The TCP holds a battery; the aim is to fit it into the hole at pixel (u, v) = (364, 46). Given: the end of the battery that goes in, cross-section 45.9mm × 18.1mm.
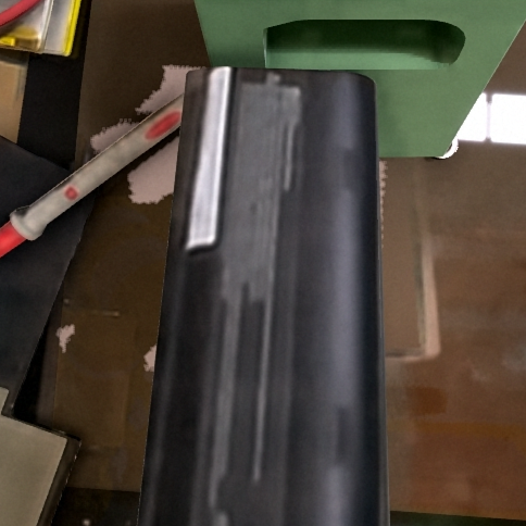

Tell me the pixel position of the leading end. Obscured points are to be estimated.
[283, 82]
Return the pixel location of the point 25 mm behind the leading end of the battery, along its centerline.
[280, 181]
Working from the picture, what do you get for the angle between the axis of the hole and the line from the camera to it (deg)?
53.4
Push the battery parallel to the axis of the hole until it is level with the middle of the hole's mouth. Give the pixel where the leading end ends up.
[283, 70]
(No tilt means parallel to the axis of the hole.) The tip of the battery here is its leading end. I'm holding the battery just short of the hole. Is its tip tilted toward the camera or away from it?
Toward the camera.
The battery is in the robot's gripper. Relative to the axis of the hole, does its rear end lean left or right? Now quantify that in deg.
2.4° left
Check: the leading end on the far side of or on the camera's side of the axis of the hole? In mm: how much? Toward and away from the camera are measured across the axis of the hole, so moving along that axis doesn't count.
8.7 mm to the far side
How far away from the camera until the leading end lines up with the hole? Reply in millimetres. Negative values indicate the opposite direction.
-8.7
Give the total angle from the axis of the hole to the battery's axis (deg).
9.2
